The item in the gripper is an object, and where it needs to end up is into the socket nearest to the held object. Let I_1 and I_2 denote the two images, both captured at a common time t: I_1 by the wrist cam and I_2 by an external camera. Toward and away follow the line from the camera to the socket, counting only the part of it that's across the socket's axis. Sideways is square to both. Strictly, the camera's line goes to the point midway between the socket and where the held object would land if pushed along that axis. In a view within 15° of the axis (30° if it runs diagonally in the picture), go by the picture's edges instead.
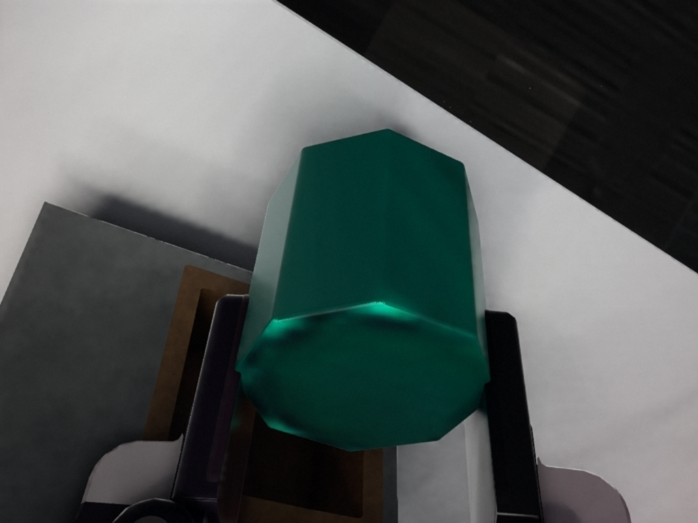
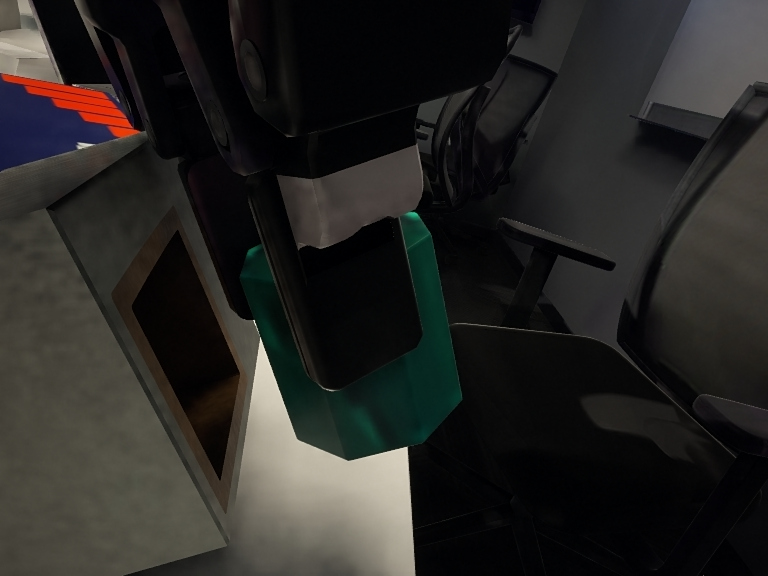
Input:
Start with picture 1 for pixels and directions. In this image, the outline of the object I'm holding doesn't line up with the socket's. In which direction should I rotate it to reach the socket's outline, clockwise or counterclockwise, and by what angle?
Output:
Counterclockwise, 2.7°.
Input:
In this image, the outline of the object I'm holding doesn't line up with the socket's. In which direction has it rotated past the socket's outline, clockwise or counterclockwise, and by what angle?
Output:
Clockwise, 2.7°.
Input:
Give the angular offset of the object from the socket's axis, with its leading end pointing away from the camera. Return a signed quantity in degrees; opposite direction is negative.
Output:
-1.2
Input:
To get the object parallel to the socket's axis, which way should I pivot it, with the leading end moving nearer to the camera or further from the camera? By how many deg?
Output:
further, 1.2 degrees
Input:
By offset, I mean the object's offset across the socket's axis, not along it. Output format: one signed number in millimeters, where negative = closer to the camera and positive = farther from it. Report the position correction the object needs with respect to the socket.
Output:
-4.3
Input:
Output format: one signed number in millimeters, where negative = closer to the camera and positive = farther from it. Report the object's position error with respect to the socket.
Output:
4.3
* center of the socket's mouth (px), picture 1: (276, 398)
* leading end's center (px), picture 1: (320, 346)
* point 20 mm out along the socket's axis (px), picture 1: (319, 349)
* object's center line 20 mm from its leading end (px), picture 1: (371, 287)
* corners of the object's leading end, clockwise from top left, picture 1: (288, 252), (368, 284), (357, 456), (259, 425)
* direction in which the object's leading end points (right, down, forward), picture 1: [-0.46, 0.58, 0.67]
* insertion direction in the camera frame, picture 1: [-0.46, 0.57, 0.69]
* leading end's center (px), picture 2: (272, 345)
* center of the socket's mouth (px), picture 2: (197, 346)
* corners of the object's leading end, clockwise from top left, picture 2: (247, 248), (299, 397), (296, 445), (236, 278)
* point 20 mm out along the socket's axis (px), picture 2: (286, 321)
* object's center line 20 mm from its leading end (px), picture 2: (361, 323)
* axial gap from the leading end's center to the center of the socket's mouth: 15.6 mm
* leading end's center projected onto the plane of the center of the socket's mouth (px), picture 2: (202, 365)
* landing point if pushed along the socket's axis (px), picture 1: (287, 384)
